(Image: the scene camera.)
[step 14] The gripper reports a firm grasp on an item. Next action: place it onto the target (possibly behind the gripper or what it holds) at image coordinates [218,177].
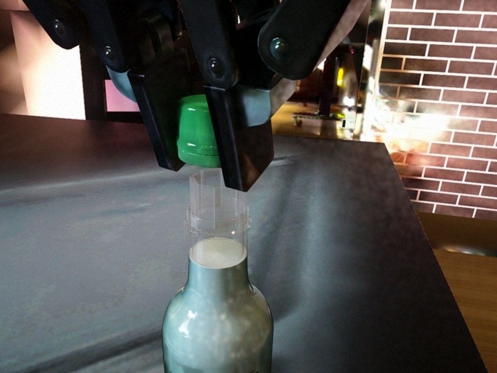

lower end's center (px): [214, 156]
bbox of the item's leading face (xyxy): [178, 145, 250, 168]
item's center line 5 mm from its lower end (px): [214, 142]
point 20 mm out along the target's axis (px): [217, 123]
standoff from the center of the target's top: 8.8 mm
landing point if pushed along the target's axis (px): [214, 179]
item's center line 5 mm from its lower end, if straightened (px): [214, 142]
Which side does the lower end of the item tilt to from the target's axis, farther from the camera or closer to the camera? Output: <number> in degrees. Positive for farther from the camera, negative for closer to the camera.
+0.1
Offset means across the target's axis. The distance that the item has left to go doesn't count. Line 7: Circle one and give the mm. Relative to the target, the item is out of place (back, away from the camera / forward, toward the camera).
Forward, toward the camera, 1.6 mm
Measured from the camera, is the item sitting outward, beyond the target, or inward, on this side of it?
Inward
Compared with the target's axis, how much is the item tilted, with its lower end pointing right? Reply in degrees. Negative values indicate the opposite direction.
-0.6
